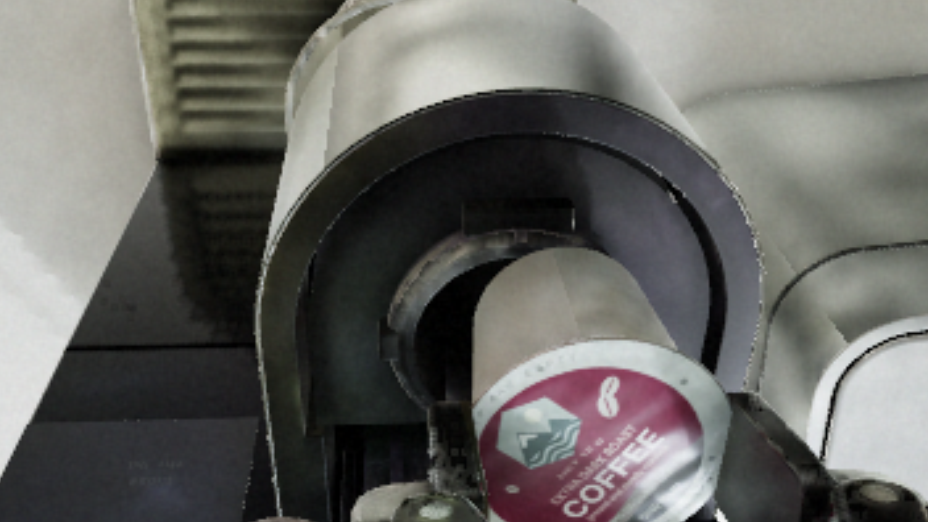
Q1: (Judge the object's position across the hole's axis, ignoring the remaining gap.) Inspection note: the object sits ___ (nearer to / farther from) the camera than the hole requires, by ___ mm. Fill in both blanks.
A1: Nearer to, 9 mm
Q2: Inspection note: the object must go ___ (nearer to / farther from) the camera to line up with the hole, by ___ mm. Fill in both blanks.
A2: Farther from, 9 mm
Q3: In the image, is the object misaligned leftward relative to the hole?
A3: No
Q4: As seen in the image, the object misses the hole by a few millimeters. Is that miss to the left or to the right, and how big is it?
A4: To the right, 11 mm
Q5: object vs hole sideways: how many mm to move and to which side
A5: 11 mm, left
